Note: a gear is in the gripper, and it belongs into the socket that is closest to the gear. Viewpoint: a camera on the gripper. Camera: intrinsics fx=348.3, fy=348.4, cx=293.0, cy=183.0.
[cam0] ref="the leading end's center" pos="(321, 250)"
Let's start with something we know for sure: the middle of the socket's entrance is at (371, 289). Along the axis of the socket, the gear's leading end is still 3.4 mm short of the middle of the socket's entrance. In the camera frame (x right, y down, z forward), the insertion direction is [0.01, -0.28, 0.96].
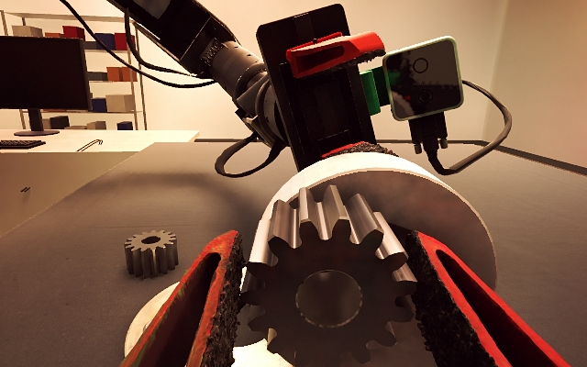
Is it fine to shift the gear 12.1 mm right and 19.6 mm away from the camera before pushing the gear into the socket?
Yes. It's already straight, so go ahead.
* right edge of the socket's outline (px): (444, 272)
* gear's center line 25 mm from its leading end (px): (328, 298)
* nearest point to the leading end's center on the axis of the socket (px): (373, 295)
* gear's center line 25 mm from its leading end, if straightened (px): (328, 298)
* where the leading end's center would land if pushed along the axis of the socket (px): (320, 245)
